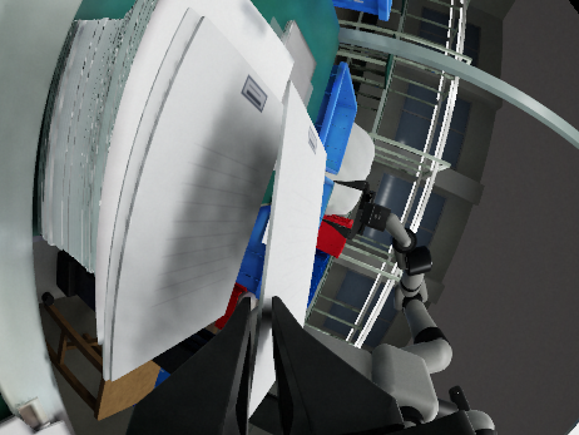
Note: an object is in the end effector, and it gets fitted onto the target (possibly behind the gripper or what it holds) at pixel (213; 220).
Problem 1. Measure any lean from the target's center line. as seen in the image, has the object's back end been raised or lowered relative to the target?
it's been raised.
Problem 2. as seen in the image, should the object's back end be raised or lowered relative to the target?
it should be lowered.
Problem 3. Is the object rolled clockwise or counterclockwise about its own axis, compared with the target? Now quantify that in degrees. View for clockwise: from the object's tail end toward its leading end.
2.9° clockwise
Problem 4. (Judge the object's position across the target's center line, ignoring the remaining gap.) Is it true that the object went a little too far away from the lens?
Yes
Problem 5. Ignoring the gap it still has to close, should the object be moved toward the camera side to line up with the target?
Yes
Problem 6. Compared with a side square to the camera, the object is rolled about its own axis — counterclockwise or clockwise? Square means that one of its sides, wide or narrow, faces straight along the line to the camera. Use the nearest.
Counterclockwise
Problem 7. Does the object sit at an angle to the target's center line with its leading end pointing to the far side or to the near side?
Far side
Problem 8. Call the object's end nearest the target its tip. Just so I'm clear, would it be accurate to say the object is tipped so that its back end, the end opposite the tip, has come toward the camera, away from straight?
Yes
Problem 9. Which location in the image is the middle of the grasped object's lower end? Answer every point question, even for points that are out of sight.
[296, 254]
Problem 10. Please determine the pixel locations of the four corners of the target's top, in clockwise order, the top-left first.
[204, 14], [291, 117], [224, 314], [111, 383]
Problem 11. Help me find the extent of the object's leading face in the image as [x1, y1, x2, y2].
[243, 79, 324, 419]
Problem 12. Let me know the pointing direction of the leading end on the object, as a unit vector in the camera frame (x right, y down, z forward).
[-0.93, -0.14, 0.34]
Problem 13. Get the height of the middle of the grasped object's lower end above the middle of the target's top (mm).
39
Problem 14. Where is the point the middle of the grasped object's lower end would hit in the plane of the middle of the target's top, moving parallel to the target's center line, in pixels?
[239, 230]
